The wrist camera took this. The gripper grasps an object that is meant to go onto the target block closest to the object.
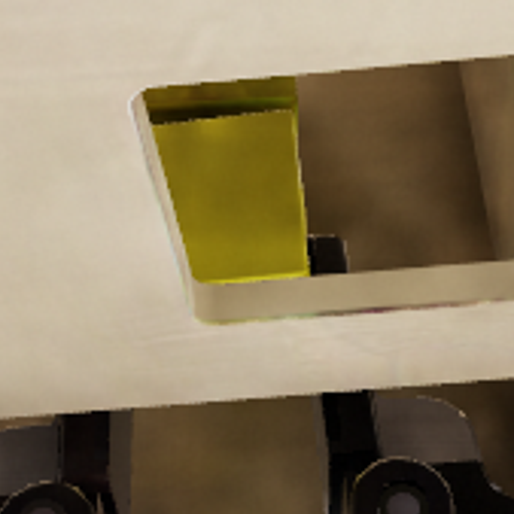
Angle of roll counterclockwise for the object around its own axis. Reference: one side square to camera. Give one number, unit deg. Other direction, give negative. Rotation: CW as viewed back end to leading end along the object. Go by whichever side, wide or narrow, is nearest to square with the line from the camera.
7
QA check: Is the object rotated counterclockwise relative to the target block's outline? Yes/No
Yes
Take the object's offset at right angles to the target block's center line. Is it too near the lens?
Yes
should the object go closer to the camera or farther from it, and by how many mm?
farther from the camera, 4.0 mm
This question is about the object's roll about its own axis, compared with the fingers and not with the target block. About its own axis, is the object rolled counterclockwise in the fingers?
Yes
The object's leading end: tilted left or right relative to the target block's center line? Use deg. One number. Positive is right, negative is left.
-1
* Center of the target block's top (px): (207, 161)
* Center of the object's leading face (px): (207, 175)
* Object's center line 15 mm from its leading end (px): (211, 257)
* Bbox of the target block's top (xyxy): [106, 100, 299, 212]
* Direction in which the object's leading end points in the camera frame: [-0.06, -0.88, 0.48]
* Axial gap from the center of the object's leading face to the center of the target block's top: 5.6 mm
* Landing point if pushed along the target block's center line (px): (206, 146)
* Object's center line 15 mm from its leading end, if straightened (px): (209, 257)
